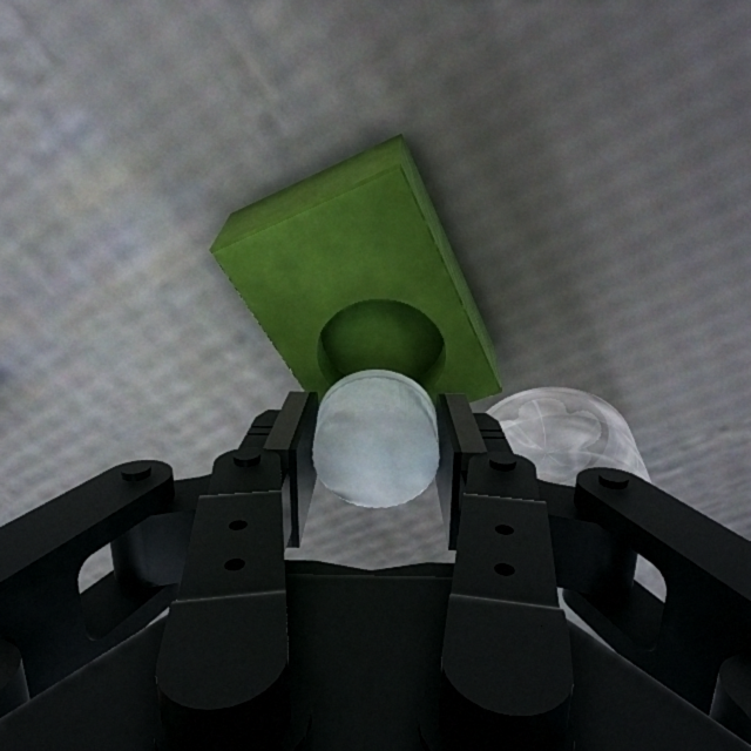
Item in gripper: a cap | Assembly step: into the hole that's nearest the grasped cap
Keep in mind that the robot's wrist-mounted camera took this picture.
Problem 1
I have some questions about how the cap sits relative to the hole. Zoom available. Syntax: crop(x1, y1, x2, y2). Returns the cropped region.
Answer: crop(240, 220, 540, 520)
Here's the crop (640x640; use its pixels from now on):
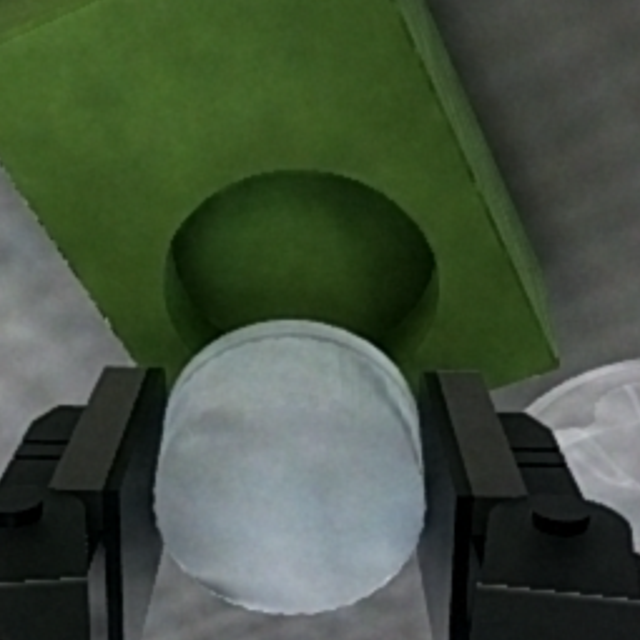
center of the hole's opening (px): x=300, y=291
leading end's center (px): x=291, y=433
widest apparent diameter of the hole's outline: 276 px
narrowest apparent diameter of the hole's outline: 228 px
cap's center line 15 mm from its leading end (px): x=287, y=507
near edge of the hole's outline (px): x=308, y=170
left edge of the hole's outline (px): x=160, y=282
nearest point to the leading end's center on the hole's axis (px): x=292, y=394
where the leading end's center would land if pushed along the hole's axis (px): x=298, y=328

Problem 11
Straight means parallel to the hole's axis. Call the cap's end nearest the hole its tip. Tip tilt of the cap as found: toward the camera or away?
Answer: As found, the tip is tilted 8° away from the camera.

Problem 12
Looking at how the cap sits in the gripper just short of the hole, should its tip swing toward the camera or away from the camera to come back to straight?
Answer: Its tip should swing 8° toward the camera.

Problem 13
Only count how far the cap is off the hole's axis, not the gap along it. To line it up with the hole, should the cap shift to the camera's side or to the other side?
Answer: the camera's side

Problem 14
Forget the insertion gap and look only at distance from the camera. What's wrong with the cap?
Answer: Too far from the camera.
